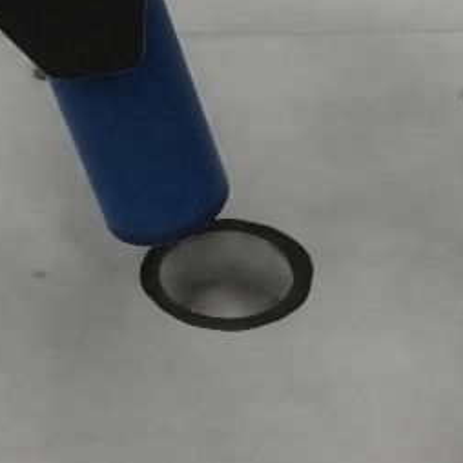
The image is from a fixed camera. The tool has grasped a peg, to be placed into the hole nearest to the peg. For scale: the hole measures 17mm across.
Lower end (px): [167, 204]
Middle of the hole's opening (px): [226, 273]
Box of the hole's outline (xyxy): [159, 231, 293, 318]
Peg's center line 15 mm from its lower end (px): [133, 112]
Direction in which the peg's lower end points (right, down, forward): [0.26, 0.78, 0.58]
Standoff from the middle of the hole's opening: 13.0 mm
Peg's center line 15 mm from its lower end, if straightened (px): [169, 105]
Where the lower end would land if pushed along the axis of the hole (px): [166, 284]
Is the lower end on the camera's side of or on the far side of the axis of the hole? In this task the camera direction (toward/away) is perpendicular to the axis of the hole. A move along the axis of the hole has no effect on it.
Camera's side
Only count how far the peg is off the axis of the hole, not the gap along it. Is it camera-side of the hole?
Yes.
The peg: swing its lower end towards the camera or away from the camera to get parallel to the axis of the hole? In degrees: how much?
2° towards
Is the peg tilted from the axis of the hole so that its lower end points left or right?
Right
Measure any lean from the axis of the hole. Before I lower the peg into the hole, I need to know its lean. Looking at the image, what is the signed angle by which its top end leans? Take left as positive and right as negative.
16°
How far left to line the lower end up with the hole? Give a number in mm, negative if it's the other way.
-7.6
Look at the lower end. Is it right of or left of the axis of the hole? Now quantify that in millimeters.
7.6 mm left
